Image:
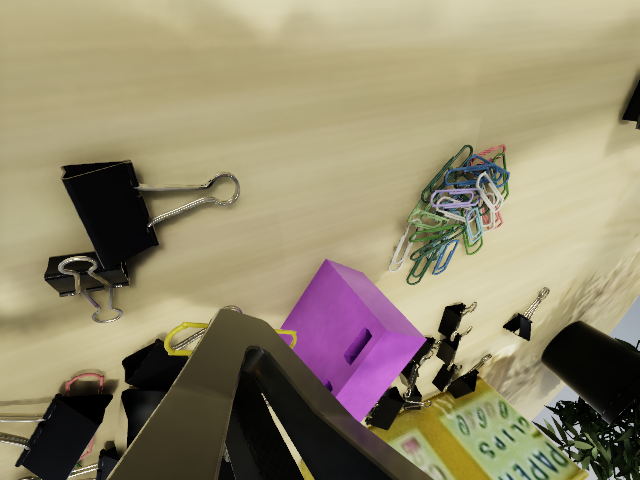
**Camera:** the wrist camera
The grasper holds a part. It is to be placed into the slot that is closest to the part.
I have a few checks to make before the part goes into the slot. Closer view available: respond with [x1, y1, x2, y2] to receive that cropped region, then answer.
[270, 290, 400, 420]
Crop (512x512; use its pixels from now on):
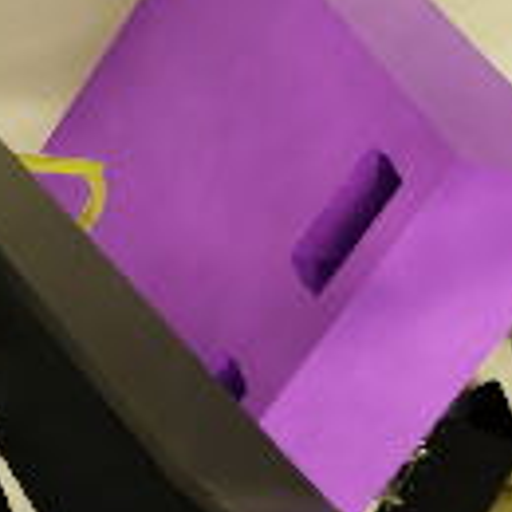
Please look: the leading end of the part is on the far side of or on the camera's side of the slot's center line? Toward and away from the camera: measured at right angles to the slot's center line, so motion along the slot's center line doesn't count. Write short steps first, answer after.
Leading end at (94, 218), slot at (344, 220)
Gap along the axis ≈ 28.1 mm
Pushed straight in, it lands at (323, 248)
Its miss has a component of 18.2 px away from the camera
Scale that way ≈ 7.84 px/mm
Offset = 18.2 / 7.84 = 2.3 mm
=> Far side
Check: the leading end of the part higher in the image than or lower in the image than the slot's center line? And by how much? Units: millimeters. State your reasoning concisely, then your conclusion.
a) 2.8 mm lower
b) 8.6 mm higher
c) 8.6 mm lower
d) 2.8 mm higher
Leading end at (94, 218), slot at (344, 220)
Gap along the axis ≈ 28.1 mm
Pushed straight in, it lands at (323, 248)
Its miss has a component of 30.5 px down in the image
Scale that way ≈ 10.97 px/mm
Offset = 30.5 / 10.97 = 2.8 mm
=> a
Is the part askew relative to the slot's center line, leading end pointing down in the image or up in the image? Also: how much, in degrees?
Up, 4°
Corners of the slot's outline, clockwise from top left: (374, 139), (406, 179), (314, 302), (286, 259)
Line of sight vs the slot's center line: 41°
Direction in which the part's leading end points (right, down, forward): [0.67, 0.27, 0.69]
